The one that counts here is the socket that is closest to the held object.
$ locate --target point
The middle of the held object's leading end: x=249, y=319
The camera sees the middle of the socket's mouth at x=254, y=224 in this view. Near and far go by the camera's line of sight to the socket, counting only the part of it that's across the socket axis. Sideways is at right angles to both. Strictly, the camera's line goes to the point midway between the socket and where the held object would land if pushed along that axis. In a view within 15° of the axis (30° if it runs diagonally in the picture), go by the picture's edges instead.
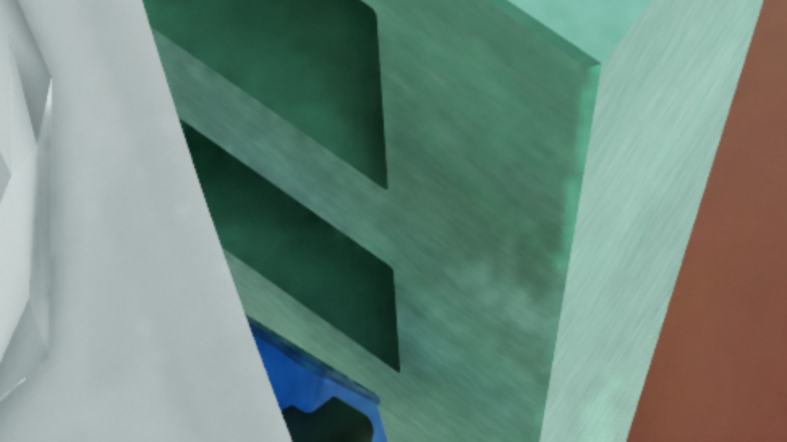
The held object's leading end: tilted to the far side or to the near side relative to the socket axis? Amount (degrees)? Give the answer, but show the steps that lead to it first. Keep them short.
If it were straight, the held object would be seen about 80° from end-on
It's seen about 91° from end-on
Its rear end leans 91 - 80 = 11° to the far side, so its leading end points to the near side
=> near side, 11°

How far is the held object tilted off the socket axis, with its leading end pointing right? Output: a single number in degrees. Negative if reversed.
-7

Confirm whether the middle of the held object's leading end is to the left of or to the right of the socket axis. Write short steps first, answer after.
Leading end at x=249, y=319, socket at x=254, y=224
Gap along the axis ≈ 8.5 mm
Pushed straight in, it lands at x=303, y=254
Its miss has a component of 56.3 px right
Scale that way ≈ 9.71 px/mm
Offset = 56.3 / 9.71 = 5.8 mm
=> right

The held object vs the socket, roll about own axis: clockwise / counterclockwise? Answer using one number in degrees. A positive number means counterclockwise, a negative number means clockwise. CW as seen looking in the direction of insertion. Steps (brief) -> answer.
Across its leading end, its midline runs from x=141, y=252 to x=361, y=387
Matched to the socket, that would run from x=136, y=250 to x=364, y=389
So it's rolled about 6° counterclockwise
=> +6

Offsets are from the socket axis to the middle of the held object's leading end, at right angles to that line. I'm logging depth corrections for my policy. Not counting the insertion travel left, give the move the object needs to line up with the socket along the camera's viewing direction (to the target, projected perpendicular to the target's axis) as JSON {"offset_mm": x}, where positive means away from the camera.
{"offset_mm": 3.4}

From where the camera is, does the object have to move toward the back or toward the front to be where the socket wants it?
back
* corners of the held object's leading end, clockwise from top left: x=90, y=224, x=186, y=277, x=395, y=405, x=322, y=367
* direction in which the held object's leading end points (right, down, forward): [0.50, -0.83, 0.23]
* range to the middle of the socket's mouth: 22.9 cm
